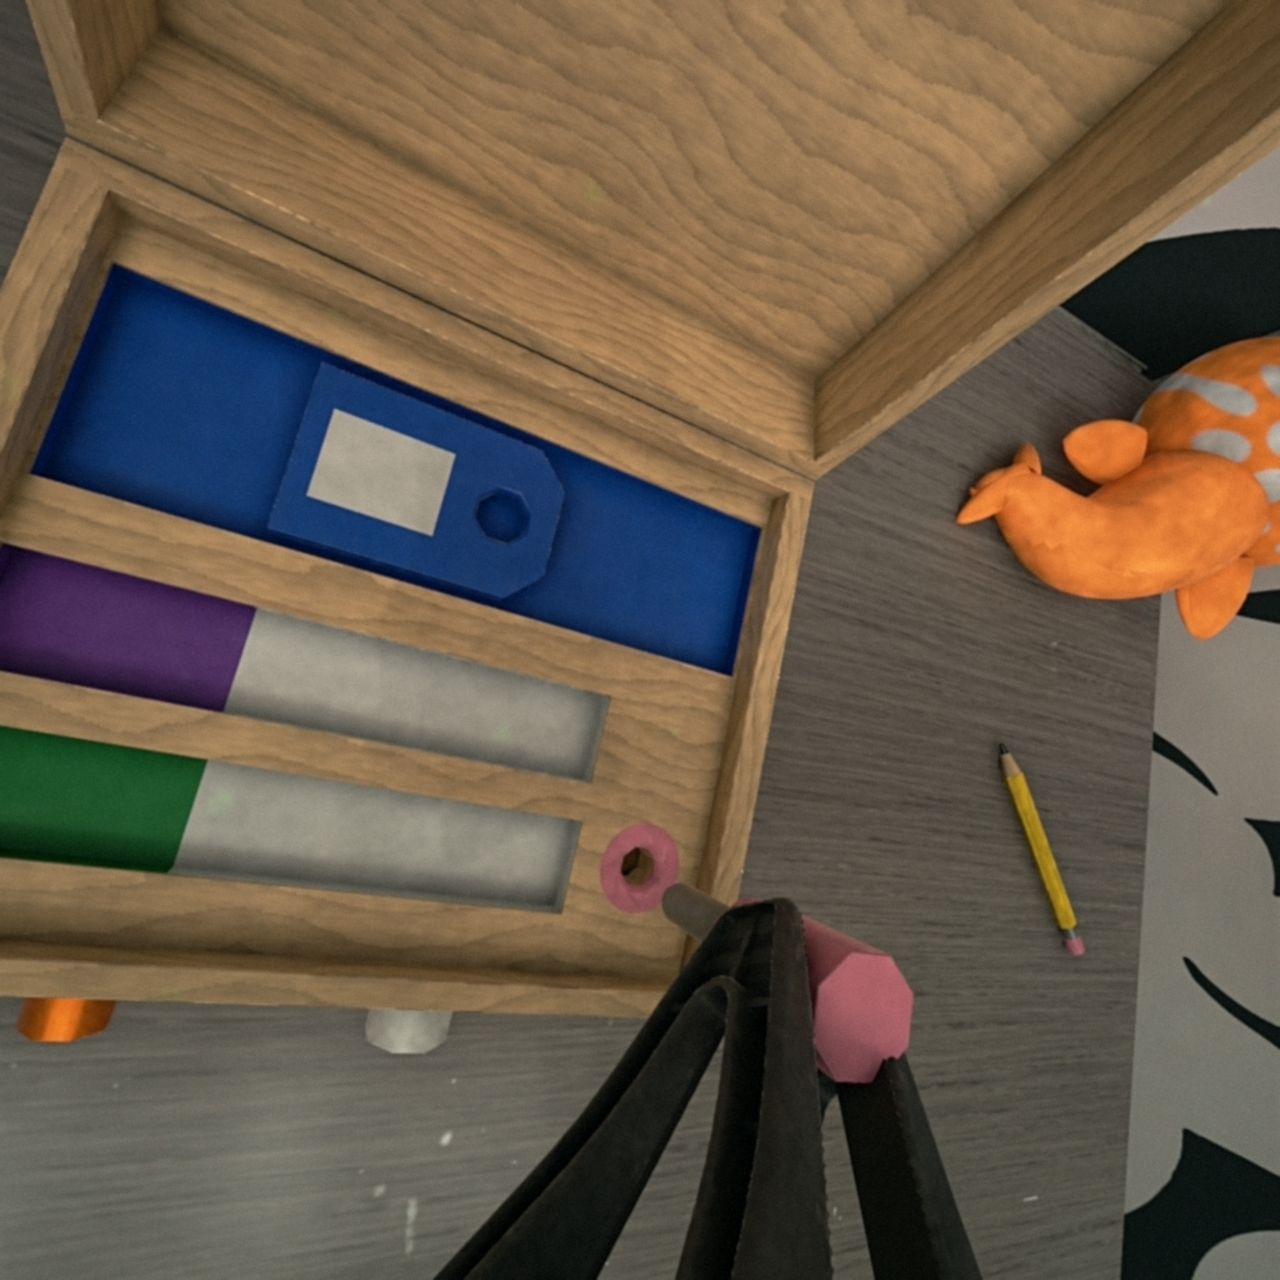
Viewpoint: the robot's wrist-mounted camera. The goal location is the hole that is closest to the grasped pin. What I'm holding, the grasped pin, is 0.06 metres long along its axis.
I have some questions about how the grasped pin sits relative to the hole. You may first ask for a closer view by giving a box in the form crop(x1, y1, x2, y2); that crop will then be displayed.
crop(560, 780, 770, 990)
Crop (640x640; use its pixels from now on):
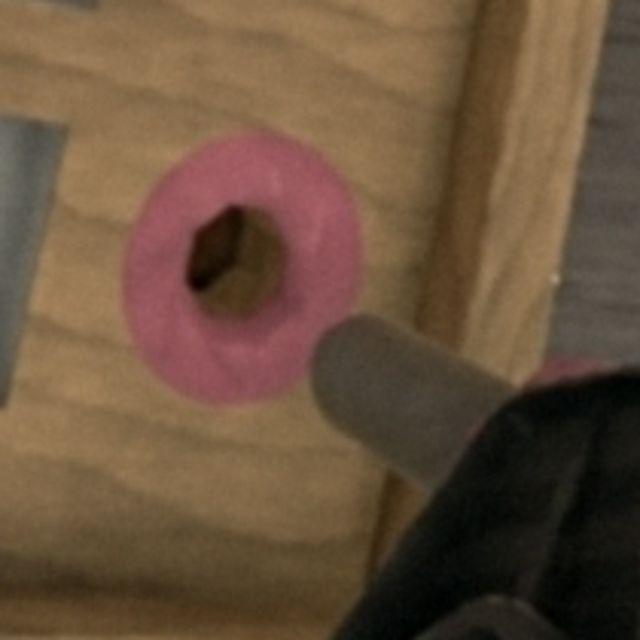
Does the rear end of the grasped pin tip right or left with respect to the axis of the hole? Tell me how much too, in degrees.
Left, 4 degrees
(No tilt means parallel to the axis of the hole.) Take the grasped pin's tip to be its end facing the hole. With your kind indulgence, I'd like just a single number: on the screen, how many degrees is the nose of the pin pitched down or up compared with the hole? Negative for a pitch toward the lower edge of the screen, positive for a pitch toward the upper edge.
-4°
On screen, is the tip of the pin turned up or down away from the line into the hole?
down
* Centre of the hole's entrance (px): (245, 267)
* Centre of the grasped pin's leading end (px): (341, 359)
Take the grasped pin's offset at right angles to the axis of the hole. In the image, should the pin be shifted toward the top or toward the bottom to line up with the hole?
Toward the bottom
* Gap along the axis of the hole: 26.1 mm
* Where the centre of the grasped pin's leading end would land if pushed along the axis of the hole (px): (192, 260)
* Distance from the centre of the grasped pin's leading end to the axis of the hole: 4.9 mm
